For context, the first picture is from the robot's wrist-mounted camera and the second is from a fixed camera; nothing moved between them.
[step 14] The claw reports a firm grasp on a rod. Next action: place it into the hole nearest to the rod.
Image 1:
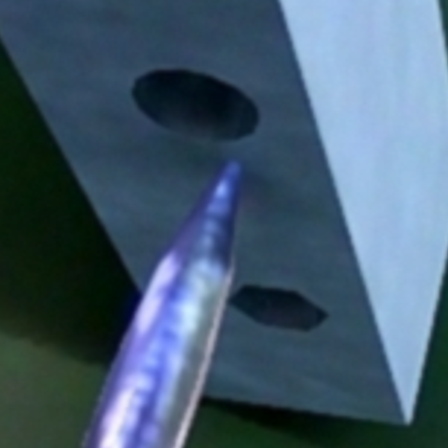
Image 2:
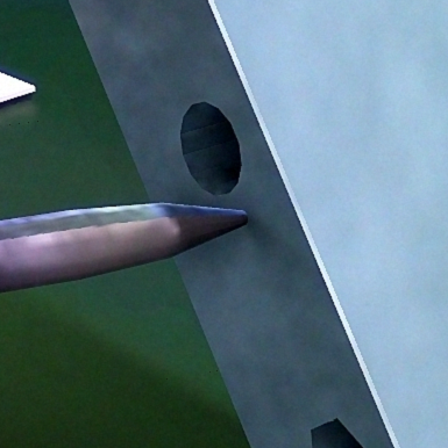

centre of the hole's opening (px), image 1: (195,106)
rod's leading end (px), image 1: (232,166)
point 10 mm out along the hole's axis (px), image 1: (169,198)
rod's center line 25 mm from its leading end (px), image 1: (156,378)
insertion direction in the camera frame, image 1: [0.24, -0.91, 0.35]
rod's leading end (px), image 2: (243,217)
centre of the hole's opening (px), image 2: (210,149)
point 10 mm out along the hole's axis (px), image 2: (147,167)
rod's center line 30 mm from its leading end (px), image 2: (35,251)
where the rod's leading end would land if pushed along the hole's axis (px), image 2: (246,217)
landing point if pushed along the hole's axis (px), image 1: (233,162)
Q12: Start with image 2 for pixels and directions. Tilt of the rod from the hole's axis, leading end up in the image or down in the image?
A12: down
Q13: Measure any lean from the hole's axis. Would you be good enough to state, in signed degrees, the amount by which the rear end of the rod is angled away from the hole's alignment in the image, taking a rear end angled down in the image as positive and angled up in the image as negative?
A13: -7°
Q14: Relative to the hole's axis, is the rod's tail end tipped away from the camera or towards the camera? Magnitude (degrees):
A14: away, 2°
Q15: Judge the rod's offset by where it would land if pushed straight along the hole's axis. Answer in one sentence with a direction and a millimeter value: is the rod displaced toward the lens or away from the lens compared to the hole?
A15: It is displaced 3.1 mm toward the lens.
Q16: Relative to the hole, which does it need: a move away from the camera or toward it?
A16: away
